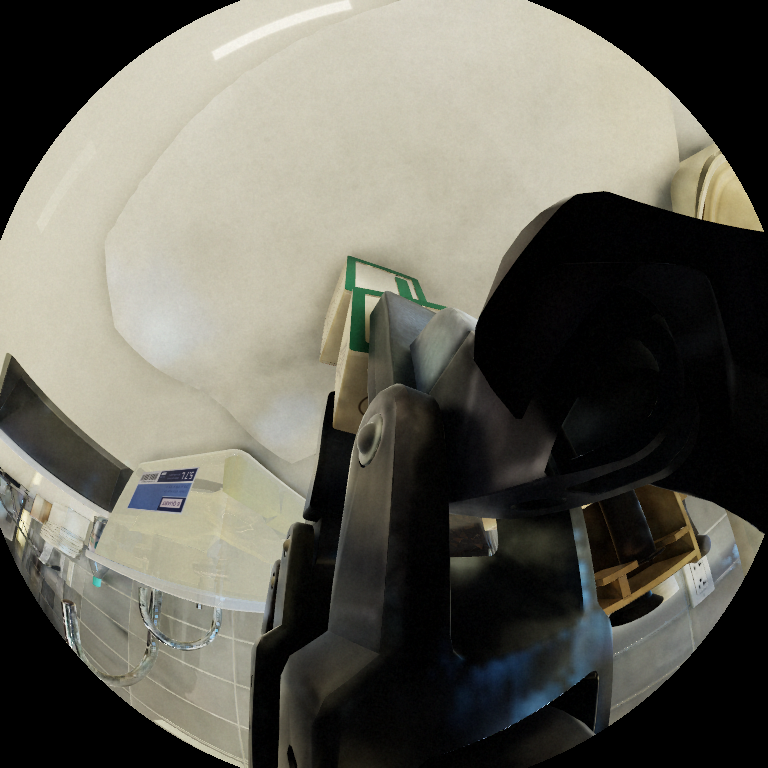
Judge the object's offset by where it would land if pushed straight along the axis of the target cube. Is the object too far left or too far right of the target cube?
right
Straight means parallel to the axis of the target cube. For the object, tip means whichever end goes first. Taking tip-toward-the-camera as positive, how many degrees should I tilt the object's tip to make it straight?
1.9 degrees
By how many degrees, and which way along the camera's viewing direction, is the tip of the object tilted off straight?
1.9° away from the camera
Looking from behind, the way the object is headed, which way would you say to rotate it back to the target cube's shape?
Clockwise.
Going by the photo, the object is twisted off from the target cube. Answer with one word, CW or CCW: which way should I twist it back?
CW
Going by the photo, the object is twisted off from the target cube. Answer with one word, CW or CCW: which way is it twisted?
CCW
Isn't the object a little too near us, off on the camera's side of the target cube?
Yes
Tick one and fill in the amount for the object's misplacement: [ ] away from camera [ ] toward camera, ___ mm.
Toward camera, 2.6 mm
